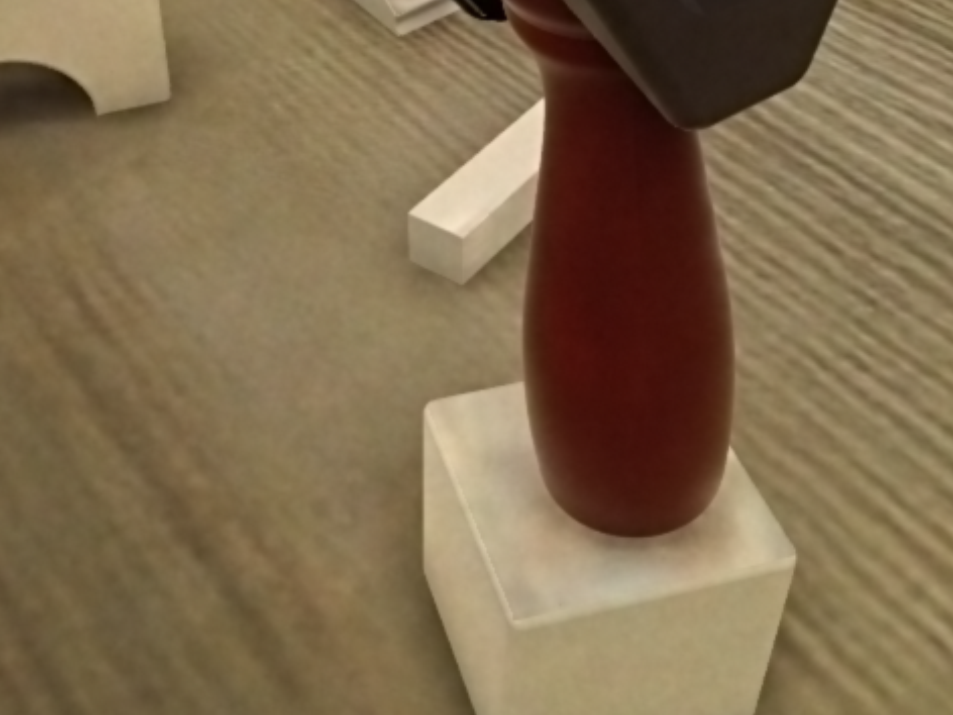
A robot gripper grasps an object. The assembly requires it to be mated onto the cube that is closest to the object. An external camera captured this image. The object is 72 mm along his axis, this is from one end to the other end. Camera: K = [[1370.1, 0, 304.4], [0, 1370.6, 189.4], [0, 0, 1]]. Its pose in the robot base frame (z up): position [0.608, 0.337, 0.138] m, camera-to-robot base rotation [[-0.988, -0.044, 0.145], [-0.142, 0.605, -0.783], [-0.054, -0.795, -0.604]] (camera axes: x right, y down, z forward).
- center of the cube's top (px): (599, 468)
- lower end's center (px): (630, 464)
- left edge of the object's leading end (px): (539, 454)
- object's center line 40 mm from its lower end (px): (621, 166)
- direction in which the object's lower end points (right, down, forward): [0.18, 0.73, 0.67]
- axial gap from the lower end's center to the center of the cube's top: 3.2 mm
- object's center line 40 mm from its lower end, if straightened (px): (674, 133)
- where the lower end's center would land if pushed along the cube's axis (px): (627, 486)
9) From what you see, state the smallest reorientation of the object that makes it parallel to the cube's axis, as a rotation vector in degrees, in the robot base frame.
[6, -6, 0]
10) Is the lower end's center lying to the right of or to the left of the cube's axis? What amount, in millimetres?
right, 2.9 mm
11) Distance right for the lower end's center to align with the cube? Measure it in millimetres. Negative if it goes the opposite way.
-2.9
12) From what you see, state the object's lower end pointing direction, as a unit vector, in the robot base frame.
[-0.11, -0.11, -0.99]
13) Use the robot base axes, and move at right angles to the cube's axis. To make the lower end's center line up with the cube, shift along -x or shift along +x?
+x
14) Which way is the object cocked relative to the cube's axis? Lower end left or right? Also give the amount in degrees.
right, 5 degrees
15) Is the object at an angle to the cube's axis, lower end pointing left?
no
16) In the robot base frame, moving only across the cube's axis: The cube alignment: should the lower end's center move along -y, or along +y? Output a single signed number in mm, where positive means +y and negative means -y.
-2.0
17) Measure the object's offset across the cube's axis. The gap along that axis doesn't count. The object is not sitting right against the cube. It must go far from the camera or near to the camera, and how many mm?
Far from the camera, by 1.7 mm.
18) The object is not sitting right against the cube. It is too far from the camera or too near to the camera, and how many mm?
Too near to the camera, by 1.7 mm.
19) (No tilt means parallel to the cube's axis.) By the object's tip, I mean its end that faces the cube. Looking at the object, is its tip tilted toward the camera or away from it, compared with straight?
away
